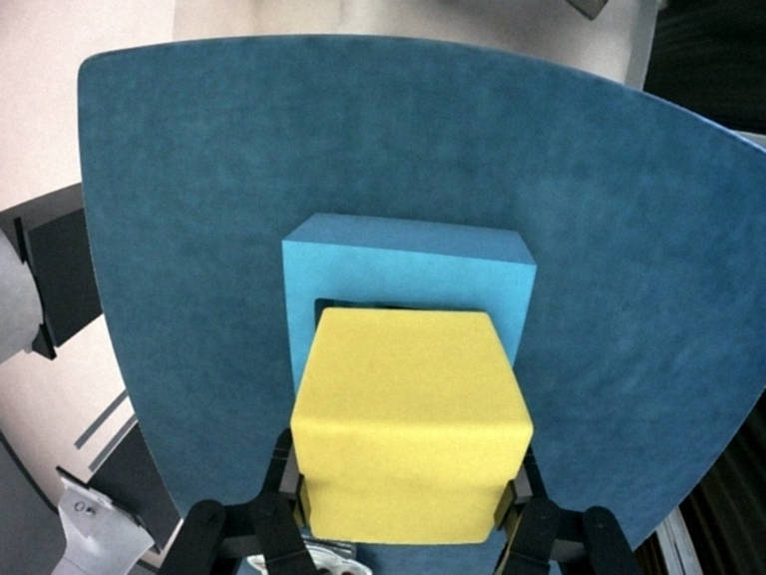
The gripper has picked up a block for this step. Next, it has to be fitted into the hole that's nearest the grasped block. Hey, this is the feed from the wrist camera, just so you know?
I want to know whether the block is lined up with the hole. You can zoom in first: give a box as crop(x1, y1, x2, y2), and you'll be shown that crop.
crop(200, 140, 610, 550)
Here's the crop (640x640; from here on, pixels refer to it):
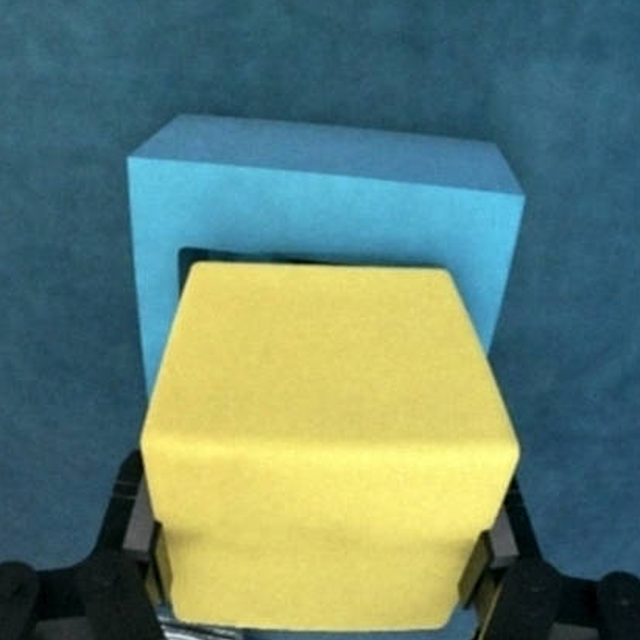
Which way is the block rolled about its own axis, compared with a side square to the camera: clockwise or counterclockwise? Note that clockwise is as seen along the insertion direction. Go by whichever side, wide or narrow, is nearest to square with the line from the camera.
clockwise
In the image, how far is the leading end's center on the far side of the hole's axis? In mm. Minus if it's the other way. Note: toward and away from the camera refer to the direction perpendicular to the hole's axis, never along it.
-7.3
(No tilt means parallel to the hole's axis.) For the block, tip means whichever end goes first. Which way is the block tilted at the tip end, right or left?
Left
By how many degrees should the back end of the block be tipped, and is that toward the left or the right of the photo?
7°, toward the left.
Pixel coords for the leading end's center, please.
(314, 365)
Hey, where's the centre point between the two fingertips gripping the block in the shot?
(318, 465)
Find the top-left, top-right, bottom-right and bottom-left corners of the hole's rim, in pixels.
(175, 244), (418, 271), (385, 447), (186, 419)
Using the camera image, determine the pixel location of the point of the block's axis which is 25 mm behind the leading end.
(315, 423)
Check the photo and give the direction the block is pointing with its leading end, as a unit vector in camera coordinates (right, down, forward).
[0.03, -0.43, 0.90]
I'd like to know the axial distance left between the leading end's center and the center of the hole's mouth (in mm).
11.4
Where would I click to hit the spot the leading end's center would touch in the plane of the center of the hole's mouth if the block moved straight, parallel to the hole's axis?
(318, 343)
